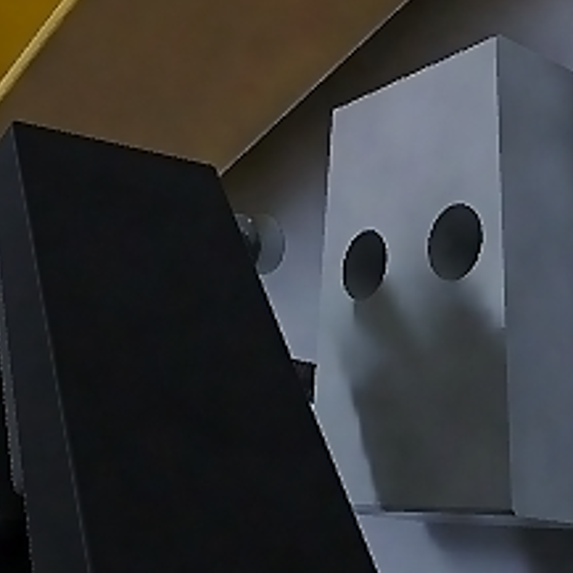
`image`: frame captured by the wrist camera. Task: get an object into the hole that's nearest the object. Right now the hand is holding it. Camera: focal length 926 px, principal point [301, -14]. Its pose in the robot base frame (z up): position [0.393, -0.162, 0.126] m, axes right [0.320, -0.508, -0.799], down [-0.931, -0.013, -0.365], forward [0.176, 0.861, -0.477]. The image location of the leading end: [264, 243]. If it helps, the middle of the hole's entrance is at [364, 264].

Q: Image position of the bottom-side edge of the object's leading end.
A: [261, 273]

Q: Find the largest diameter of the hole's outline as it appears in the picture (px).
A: 71 px

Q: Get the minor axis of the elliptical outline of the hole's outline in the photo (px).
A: 43 px

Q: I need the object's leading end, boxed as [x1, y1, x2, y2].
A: [244, 213, 286, 274]

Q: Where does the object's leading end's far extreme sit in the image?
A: [244, 239]

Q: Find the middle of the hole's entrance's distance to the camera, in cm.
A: 14.4 cm

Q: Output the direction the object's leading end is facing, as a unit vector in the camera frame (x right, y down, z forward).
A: [0.67, 0.17, 0.72]

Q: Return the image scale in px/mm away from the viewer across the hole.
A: 4.2

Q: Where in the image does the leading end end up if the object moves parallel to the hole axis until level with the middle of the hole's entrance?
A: [347, 267]

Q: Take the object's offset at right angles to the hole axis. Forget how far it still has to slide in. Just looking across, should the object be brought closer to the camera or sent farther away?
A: closer

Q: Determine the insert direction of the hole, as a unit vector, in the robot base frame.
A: [0.00, 0.00, -1.00]

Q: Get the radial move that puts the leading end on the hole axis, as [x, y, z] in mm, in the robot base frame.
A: [1.4, -3.7, 0.0]

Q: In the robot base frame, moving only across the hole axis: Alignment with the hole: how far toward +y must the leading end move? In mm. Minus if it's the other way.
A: -3.7

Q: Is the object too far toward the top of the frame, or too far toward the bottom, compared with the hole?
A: Too far toward the bottom

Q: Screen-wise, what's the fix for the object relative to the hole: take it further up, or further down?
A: Take it further up on the screen.

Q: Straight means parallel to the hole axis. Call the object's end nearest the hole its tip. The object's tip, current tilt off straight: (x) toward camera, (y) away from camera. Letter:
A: y

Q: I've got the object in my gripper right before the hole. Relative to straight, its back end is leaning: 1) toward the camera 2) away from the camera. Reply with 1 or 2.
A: 1
